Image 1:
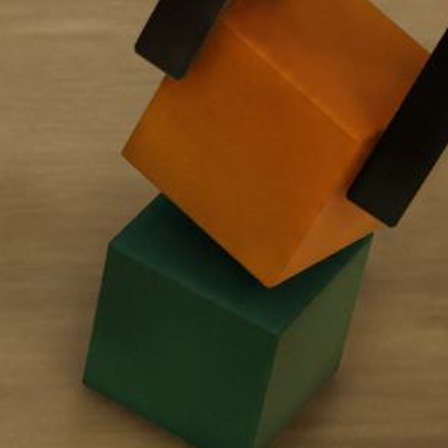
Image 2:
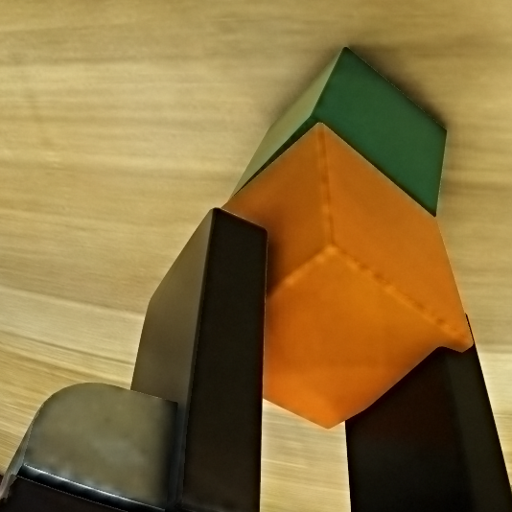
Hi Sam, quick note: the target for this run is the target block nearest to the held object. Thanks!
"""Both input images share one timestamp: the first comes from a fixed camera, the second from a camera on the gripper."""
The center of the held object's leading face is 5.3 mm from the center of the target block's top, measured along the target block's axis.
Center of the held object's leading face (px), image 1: (249,193)
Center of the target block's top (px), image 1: (243,235)
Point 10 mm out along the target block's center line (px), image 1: (256,177)
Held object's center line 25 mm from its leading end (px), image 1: (338,48)
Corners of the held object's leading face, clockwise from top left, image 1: (117,154), (231,101), (377,230), (268,291)
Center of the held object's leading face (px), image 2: (319,223)
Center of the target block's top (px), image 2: (326,212)
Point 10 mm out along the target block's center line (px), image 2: (310,254)
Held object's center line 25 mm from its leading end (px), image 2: (329,352)
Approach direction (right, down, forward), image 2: [0.23, -0.52, 0.82]
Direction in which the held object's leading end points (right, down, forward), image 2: [-0.06, -0.52, 0.85]
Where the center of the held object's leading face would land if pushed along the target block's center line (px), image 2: (327,201)
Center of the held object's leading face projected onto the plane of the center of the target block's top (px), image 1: (242,223)
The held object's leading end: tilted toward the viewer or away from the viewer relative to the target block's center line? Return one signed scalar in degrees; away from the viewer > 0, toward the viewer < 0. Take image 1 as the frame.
-5.5
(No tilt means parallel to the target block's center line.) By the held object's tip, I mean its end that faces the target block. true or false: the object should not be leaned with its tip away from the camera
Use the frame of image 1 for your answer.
false
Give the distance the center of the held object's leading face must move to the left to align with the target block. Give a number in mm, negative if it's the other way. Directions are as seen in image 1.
-0.4
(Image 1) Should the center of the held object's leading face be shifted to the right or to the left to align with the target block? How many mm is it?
Right, 0.4 mm
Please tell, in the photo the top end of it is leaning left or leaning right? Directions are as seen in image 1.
right
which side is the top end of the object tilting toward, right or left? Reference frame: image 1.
right
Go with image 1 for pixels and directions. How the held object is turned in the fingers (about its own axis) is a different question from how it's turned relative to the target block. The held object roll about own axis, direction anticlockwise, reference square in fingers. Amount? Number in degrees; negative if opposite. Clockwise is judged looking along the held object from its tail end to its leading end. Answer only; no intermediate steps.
-12.8
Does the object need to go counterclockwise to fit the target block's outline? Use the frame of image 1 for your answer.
Yes
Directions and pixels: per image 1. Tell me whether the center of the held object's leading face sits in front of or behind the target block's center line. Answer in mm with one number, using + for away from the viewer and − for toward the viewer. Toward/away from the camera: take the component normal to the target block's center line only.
2.2
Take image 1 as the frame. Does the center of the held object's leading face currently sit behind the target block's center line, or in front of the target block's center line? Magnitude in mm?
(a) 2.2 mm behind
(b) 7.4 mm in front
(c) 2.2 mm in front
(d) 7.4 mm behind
a
